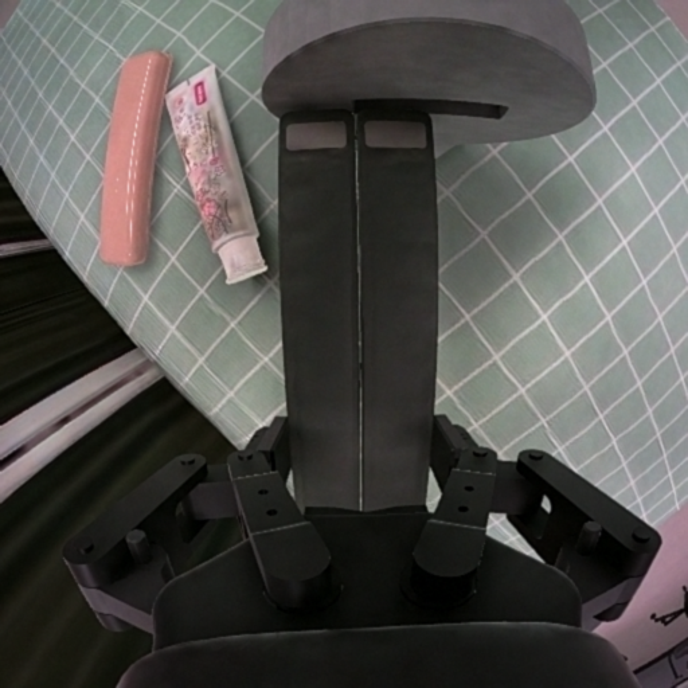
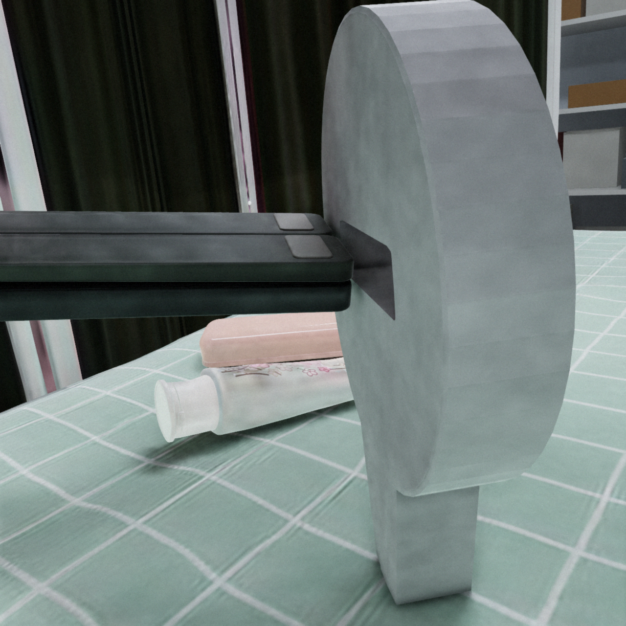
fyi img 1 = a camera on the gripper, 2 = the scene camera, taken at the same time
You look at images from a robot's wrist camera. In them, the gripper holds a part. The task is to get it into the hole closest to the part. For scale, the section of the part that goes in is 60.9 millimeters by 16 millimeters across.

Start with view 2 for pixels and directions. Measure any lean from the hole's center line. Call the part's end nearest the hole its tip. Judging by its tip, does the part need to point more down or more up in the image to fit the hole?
up
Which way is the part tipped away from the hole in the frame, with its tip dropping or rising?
dropping
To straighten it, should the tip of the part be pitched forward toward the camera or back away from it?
The tip should be pitched forward toward the camera.
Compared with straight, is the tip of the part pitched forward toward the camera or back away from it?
The tip is pitched back away from the camera.
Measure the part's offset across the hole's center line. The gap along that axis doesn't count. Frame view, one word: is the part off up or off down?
up
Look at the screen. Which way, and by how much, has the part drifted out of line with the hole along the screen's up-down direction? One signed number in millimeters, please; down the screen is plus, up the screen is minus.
-3 mm
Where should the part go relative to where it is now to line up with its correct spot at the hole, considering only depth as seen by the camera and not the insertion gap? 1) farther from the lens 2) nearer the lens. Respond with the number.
2
